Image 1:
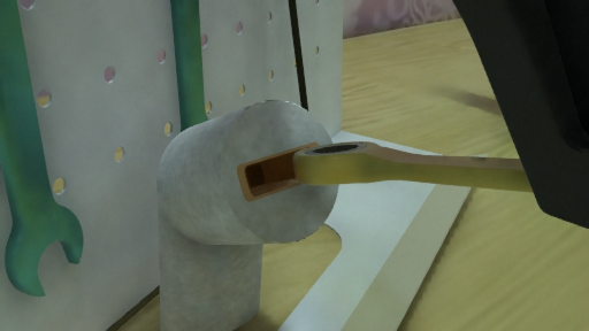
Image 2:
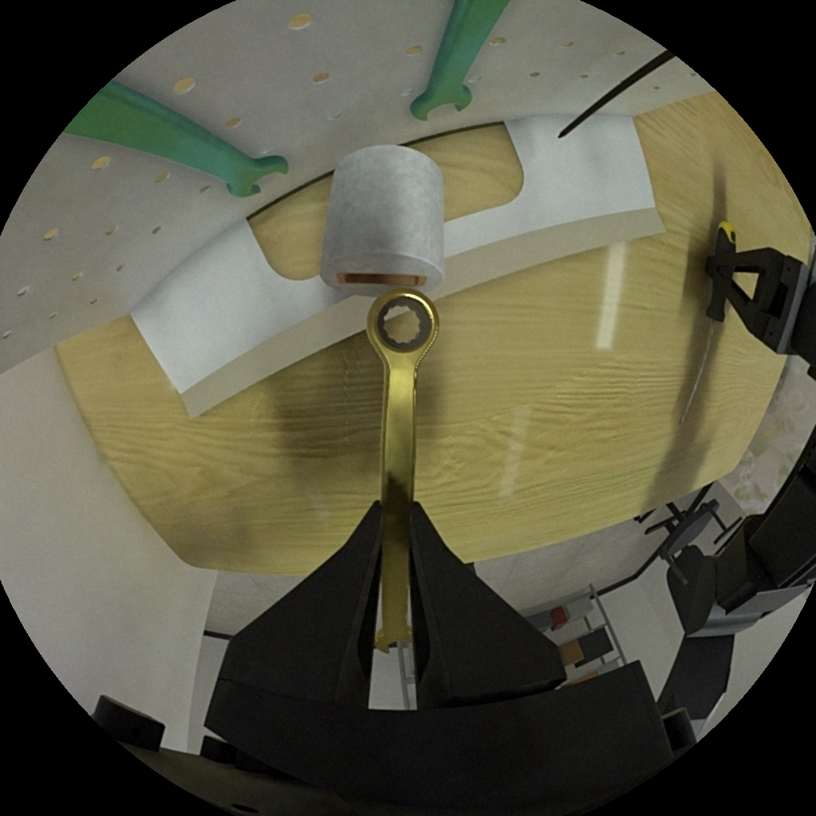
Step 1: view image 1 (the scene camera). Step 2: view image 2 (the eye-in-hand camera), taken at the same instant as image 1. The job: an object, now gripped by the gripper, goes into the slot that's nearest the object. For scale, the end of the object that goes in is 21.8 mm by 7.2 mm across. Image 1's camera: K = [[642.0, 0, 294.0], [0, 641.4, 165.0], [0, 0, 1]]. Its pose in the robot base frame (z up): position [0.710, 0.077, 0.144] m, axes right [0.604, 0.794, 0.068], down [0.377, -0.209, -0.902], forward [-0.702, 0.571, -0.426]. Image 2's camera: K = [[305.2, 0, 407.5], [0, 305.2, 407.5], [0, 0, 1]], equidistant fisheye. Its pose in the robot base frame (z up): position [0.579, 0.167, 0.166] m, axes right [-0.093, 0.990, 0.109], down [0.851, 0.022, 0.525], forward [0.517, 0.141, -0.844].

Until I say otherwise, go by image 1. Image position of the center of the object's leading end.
[309, 160]
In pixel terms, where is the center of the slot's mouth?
[283, 170]
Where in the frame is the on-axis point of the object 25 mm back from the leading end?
[376, 164]
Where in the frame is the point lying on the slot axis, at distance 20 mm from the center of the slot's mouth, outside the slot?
[329, 162]
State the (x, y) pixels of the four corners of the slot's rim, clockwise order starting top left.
[243, 166], [312, 145], [320, 174], [251, 197]
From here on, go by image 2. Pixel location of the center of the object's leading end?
[403, 288]
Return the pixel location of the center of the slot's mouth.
[381, 279]
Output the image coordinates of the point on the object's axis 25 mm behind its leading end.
[400, 370]
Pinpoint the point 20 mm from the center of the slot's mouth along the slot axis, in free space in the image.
[378, 342]
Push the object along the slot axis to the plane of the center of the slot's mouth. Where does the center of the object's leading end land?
[404, 279]
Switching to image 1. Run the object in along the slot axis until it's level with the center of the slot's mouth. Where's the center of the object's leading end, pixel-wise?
[303, 162]
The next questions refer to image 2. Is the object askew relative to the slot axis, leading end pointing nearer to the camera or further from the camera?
Nearer
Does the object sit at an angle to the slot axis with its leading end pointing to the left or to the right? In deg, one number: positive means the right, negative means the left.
0
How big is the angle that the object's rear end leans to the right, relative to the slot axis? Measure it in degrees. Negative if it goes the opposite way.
0
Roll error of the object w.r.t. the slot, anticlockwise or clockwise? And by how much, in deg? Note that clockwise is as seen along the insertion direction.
Clockwise, 3 degrees
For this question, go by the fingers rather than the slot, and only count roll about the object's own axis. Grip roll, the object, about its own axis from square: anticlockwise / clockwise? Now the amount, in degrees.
Clockwise, 7 degrees
